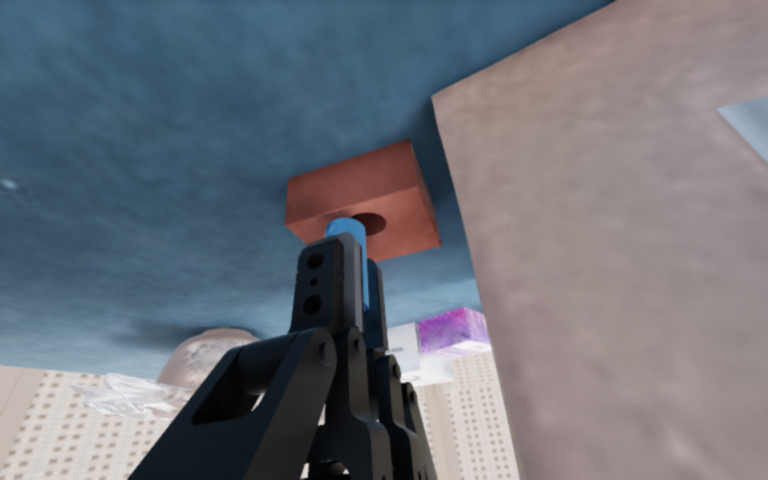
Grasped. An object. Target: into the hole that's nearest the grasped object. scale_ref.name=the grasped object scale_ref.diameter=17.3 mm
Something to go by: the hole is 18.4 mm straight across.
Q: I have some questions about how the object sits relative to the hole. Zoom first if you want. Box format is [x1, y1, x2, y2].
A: [280, 150, 440, 310]
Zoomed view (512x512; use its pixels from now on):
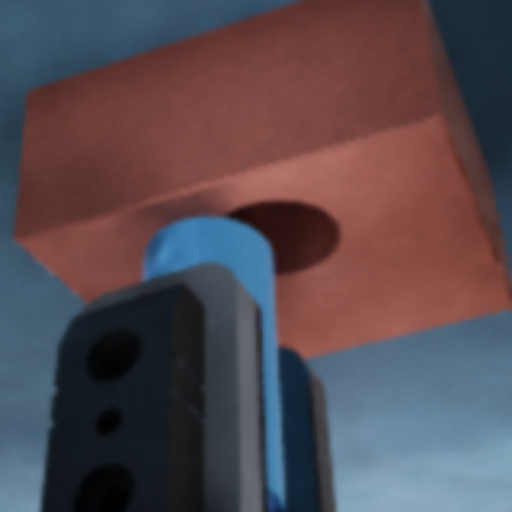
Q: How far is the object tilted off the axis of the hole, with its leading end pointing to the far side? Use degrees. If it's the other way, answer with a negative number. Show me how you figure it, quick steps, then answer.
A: If it were straight, the object would be seen about 56° from end-on
It's seen about 51° from end-on
Its rear end leans 56 - 51 = 5° to the near side, so its leading end points to the far side
Answer: +5
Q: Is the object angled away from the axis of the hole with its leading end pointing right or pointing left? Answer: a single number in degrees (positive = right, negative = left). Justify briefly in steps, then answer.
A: Leading end at [208, 256]
10 mm back along its center line: [208, 316]
If it were straight, that would be at [210, 320]
The difference has a component of 1.4 px left
At about 7.74 px/mm, that's 1.4 / 7.74 = 0.2 mm
Its rear end leans asin(0.2 / 10) = 1° that way, so its leading end points right
Answer: +1
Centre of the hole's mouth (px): [275, 239]
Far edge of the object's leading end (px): [212, 294]
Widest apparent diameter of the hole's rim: 132 px
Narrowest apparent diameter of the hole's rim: 75 px
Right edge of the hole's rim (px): [341, 236]
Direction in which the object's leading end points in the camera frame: [-0.07, -0.80, 0.60]
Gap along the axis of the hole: 3.6 mm
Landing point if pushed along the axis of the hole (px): [208, 235]
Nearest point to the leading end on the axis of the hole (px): [276, 261]
